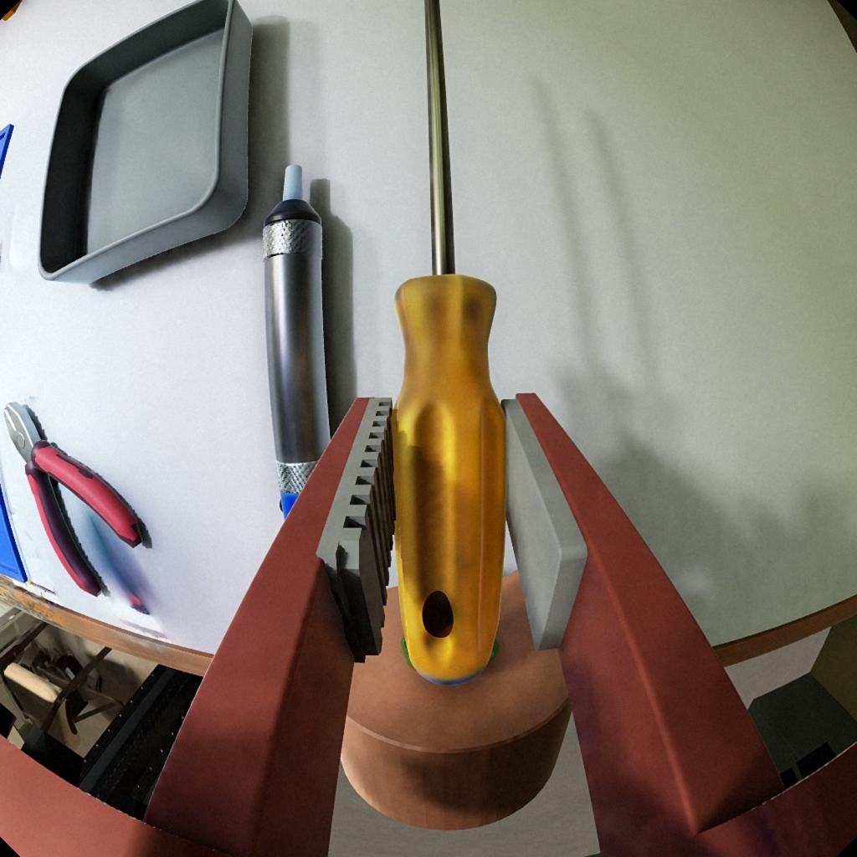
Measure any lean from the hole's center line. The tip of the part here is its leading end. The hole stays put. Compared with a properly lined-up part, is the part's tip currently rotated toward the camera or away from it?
The tip is rotated 7° toward the camera.
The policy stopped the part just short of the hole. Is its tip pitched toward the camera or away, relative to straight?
Its tip is pitched toward the camera.
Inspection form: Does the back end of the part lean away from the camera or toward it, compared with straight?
The back end leans 7° away from the camera.
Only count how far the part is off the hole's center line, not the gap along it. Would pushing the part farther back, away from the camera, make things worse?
No
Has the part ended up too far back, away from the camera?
No
